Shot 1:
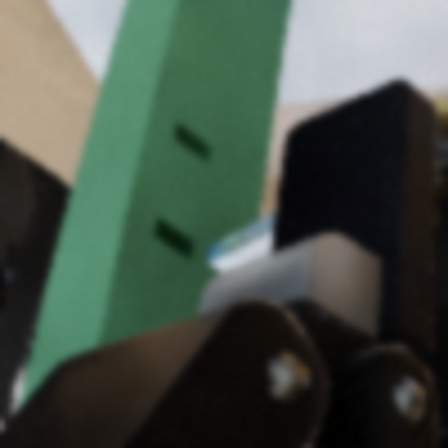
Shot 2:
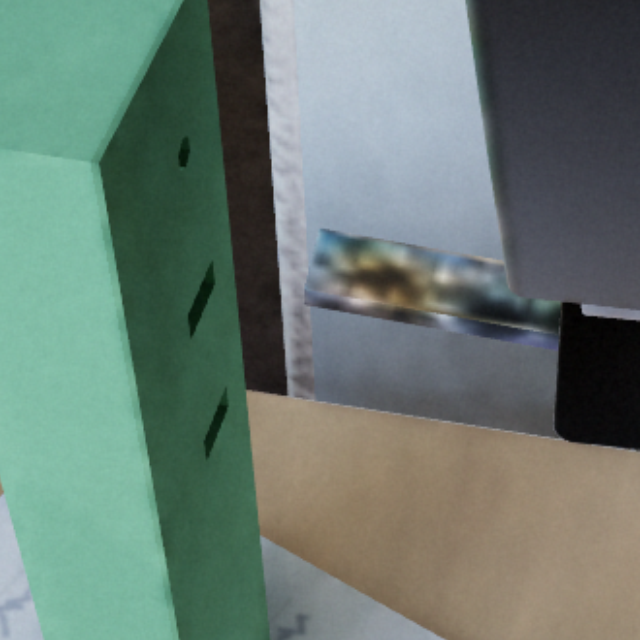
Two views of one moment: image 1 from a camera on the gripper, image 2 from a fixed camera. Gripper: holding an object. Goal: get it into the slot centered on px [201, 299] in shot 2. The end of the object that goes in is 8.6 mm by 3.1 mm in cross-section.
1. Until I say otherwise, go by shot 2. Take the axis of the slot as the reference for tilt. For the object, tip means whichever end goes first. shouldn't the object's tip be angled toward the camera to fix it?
no
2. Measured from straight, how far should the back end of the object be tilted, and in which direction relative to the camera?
6°, toward the camera
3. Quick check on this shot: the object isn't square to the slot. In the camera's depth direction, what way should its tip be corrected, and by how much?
Away from the camera, 6°
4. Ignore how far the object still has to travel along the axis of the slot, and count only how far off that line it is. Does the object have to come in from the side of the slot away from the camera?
No
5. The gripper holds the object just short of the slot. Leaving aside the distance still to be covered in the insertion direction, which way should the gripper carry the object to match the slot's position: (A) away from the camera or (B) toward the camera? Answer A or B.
A
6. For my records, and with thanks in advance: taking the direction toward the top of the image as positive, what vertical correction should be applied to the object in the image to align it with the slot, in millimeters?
-5.5 mm
